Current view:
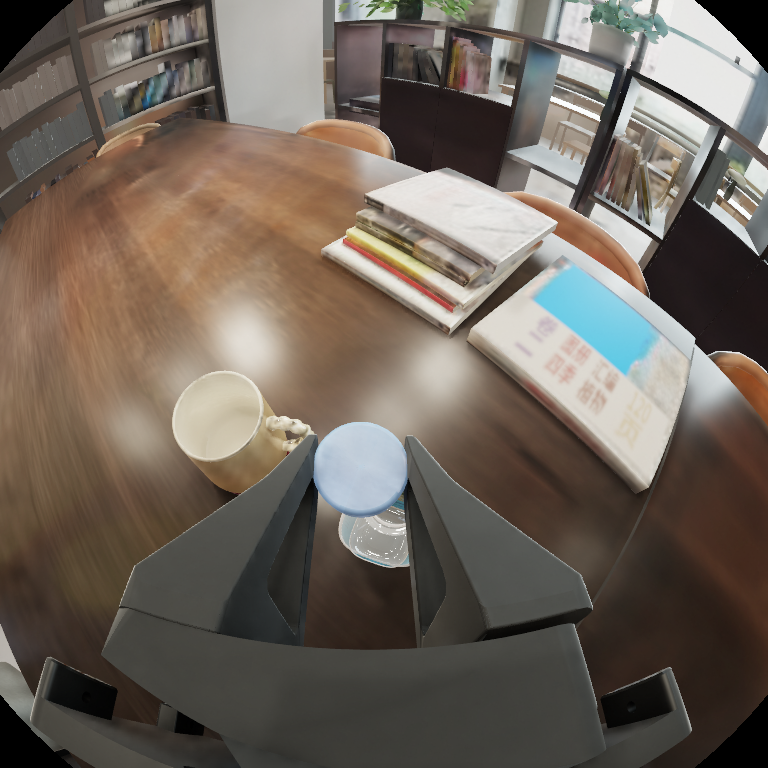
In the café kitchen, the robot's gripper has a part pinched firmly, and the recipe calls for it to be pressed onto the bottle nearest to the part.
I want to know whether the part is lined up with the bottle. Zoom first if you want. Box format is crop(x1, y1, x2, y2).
crop(270, 360, 510, 600)
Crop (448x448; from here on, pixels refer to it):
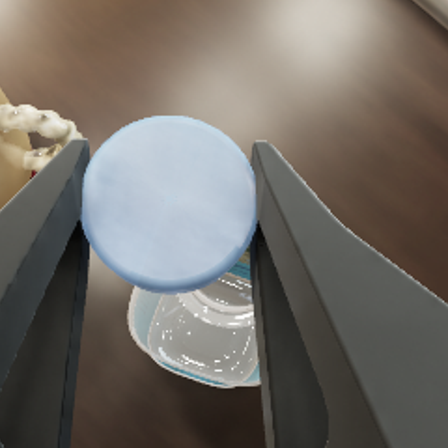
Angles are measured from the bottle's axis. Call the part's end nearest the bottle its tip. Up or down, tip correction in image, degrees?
Down 8°
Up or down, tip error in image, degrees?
Up 8°
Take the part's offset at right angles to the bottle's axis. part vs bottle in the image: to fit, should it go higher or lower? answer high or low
high
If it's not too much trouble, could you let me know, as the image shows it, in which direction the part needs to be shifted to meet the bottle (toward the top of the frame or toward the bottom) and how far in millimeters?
Toward the top of the frame, 1 mm
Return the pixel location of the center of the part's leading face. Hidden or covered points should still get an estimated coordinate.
[170, 214]
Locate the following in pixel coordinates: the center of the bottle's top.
[237, 255]
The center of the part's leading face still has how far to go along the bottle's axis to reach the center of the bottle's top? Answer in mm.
Hard to tell from nearly end-on: about 26 to 42 mm. A side view would settle it.
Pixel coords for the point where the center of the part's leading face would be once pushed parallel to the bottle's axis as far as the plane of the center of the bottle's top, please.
[172, 257]
